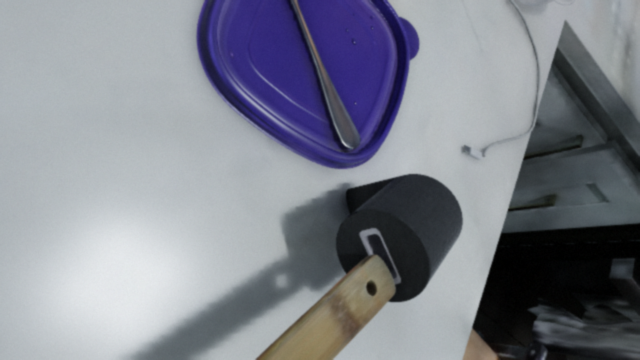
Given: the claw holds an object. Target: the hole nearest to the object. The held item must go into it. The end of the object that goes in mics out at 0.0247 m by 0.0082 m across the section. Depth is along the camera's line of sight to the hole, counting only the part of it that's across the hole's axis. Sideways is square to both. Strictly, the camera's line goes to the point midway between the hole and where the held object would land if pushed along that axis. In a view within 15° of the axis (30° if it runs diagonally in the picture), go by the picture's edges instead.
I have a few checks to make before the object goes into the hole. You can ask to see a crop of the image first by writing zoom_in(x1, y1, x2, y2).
zoom_in(290, 210, 440, 360)
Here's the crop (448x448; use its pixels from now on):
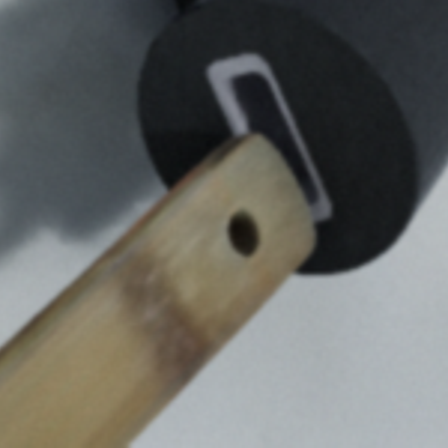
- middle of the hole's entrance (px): [269, 141]
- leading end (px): [283, 180]
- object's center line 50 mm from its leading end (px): [120, 339]
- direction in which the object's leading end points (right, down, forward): [0.62, -0.35, 0.70]
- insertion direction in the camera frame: [0.53, -0.32, 0.78]
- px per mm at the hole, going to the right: 5.6

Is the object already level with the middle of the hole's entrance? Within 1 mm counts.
yes
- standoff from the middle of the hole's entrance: 0.6 mm
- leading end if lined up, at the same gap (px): [267, 142]
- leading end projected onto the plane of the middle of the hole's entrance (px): [285, 178]

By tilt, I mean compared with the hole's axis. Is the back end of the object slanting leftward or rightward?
It slants leftward.

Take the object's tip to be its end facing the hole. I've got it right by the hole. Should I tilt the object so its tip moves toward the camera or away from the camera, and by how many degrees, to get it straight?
Tip away from the camera, 6°

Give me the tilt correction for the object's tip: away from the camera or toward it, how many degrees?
Away from the camera, 6°

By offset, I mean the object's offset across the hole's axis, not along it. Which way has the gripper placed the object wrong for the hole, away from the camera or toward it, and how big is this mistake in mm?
Away from the camera, 4.1 mm.

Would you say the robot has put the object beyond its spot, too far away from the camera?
Yes

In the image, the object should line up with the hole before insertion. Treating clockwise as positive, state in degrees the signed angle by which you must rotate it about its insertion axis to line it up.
+5°

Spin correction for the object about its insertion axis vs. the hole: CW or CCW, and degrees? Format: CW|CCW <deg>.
CW 5
